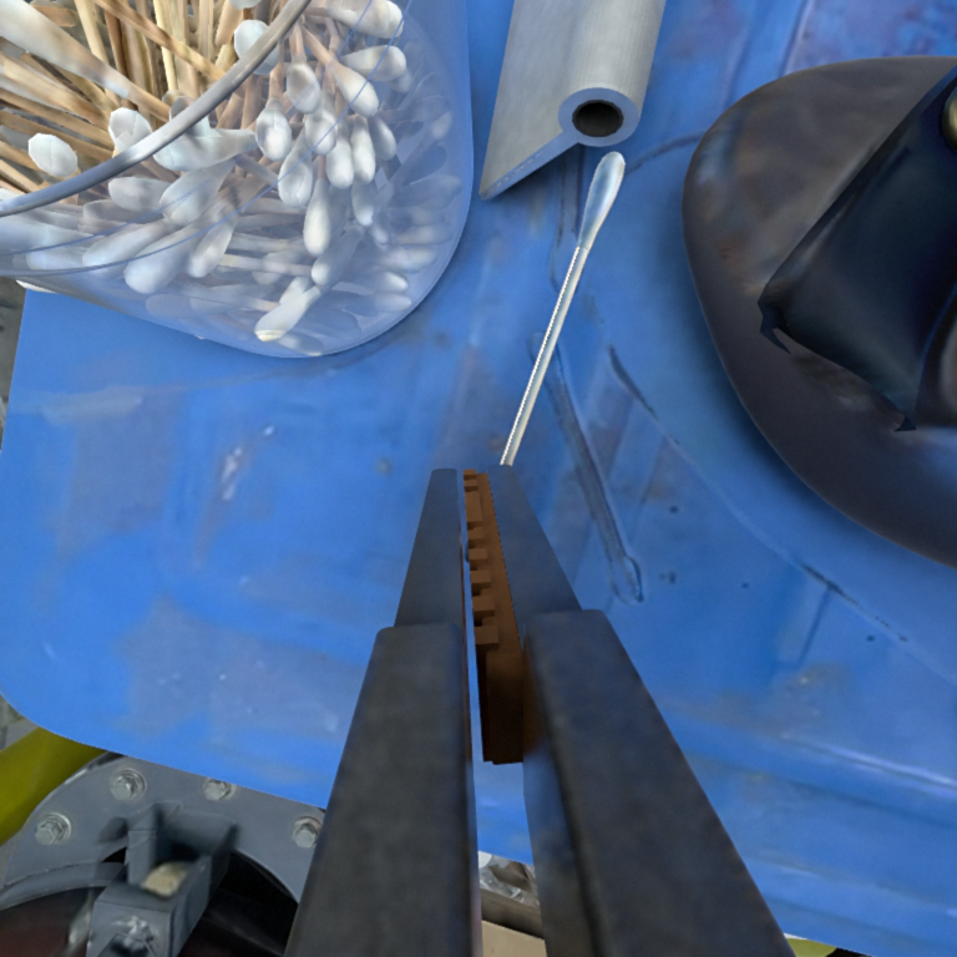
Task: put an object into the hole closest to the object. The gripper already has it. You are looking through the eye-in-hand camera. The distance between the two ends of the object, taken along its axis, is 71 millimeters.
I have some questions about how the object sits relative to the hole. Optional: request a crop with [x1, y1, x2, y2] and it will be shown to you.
[410, 0, 750, 340]
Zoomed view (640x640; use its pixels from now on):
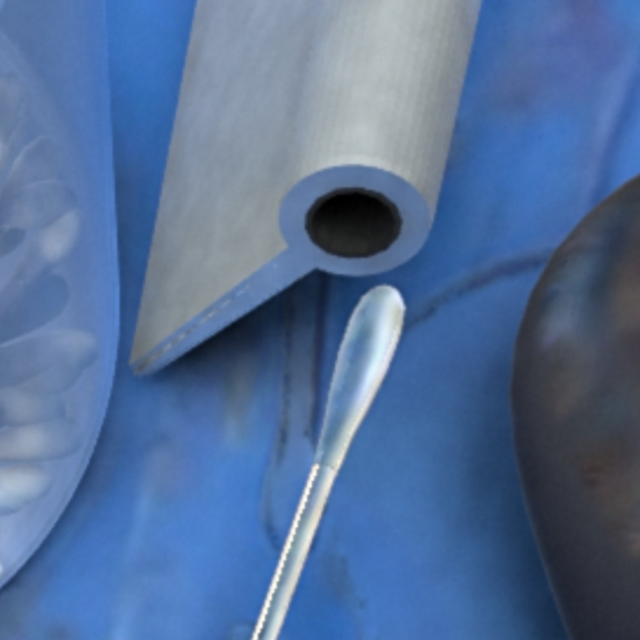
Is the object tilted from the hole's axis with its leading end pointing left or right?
Right
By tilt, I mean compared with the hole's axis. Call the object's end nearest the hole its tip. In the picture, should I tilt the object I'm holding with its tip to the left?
Yes
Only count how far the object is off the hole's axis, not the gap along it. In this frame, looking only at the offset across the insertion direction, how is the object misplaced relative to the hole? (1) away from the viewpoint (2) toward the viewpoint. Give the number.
2
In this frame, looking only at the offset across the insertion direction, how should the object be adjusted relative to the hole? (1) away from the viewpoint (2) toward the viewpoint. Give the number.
1
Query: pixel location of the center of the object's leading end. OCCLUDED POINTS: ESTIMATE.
(387, 291)
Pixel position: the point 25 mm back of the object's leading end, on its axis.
(284, 583)
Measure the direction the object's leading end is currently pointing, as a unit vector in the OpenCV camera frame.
[0.32, -0.94, -0.13]
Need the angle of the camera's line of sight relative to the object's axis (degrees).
59°
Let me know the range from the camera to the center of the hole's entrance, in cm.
9.3 cm
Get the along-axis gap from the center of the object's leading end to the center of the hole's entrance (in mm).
5.9 mm
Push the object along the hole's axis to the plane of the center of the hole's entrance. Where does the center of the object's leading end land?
(403, 217)
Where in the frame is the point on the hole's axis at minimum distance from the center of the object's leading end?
(337, 296)
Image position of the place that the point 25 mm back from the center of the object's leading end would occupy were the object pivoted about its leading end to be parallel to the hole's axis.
(322, 592)
